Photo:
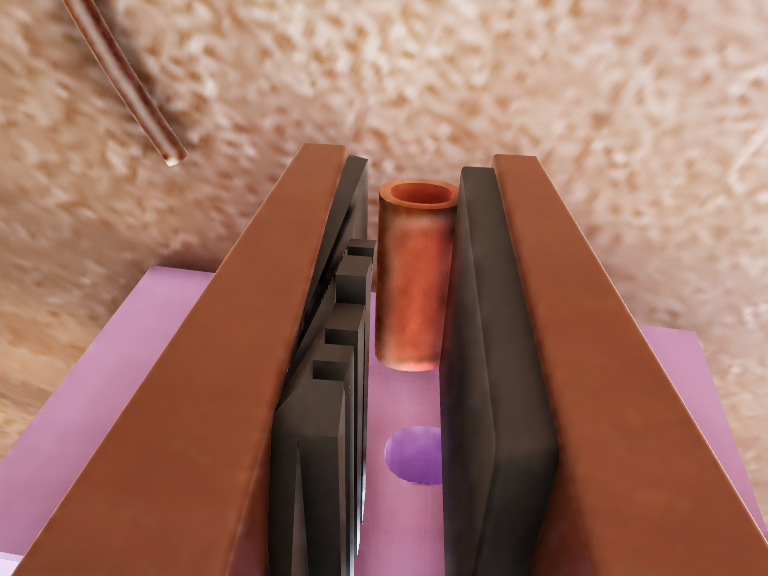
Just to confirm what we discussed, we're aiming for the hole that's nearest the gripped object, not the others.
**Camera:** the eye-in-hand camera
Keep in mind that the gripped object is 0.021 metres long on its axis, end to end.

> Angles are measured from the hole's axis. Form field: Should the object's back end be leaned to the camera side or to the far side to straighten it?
The back end should be leaned 5° to the camera side.
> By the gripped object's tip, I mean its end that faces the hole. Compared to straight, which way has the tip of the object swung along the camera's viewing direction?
Toward the camera
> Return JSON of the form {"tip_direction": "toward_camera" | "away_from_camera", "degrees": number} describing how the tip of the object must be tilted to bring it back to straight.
{"tip_direction": "away_from_camera", "degrees": 5}
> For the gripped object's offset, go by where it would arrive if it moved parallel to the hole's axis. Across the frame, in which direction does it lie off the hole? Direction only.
left
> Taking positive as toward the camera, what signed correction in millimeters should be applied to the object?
+4.8 mm
